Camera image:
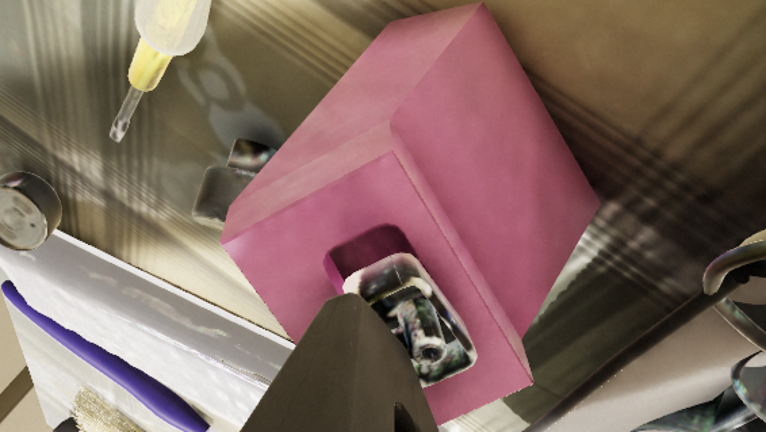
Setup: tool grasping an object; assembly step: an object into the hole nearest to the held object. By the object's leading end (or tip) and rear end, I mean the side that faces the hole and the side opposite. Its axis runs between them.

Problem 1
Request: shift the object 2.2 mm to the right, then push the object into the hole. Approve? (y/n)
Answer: No. That move goes the wrong way. Swing the object's rear end 5 deg to the left and 10 deg toward the viewer, pivoting on its leading end. Shift the object 2.2 mm to the left. Then slide it straight in.
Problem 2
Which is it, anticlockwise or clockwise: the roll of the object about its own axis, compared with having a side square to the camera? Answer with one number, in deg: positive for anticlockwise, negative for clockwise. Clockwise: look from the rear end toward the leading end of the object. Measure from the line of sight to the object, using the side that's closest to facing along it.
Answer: 18
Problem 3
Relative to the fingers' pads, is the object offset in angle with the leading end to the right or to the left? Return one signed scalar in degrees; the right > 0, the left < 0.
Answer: -10
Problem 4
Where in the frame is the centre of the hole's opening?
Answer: [387, 291]
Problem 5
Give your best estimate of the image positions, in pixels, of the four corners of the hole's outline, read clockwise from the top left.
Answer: [311, 258], [393, 216], [461, 323], [383, 360]
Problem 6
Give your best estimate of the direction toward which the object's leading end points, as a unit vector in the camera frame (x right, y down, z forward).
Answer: [-0.10, -0.60, 0.80]
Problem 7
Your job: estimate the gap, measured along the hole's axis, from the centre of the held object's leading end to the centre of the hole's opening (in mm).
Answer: 4.1
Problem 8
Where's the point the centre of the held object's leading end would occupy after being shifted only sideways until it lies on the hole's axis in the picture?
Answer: [389, 307]
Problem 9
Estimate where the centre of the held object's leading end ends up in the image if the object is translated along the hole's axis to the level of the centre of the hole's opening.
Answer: [403, 288]
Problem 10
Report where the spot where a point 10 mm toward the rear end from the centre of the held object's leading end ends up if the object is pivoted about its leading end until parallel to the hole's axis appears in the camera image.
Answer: [409, 346]
